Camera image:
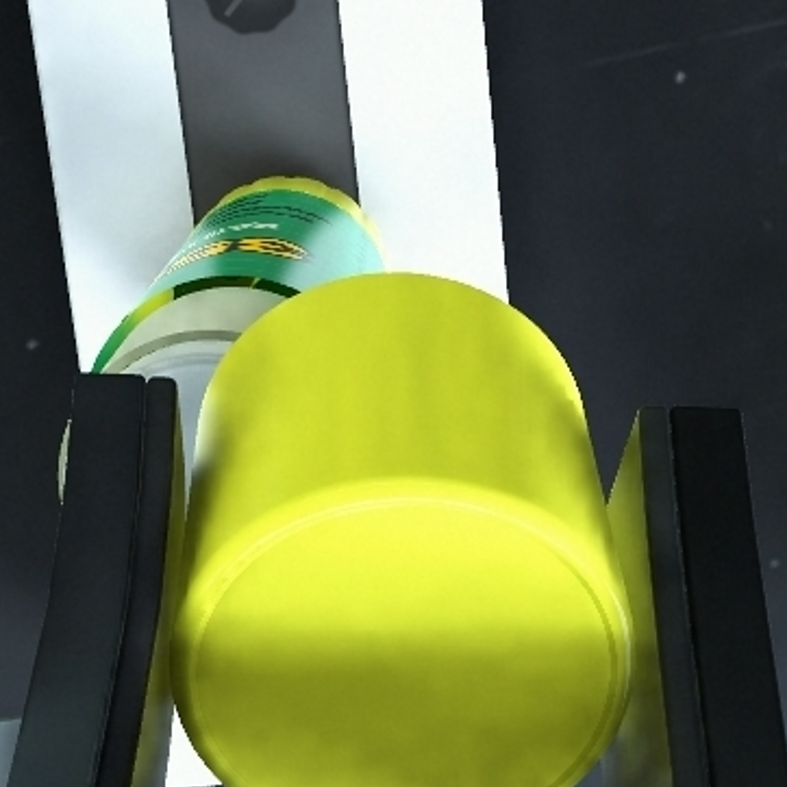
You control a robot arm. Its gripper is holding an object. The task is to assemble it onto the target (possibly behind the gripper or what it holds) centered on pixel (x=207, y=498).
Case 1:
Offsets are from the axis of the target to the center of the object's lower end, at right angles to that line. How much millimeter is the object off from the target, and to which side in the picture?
13.8 mm to the right
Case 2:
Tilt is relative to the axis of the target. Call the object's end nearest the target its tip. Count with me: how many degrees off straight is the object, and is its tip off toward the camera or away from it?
15 degrees, toward the camera.
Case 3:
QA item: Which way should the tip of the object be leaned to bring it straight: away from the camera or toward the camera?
The tip should be leaned 15° away from the camera.
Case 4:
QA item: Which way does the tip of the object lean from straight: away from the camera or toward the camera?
The tip leans 15° toward the camera.
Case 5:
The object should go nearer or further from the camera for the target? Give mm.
Further, 10.1 mm.
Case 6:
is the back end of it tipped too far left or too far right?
right
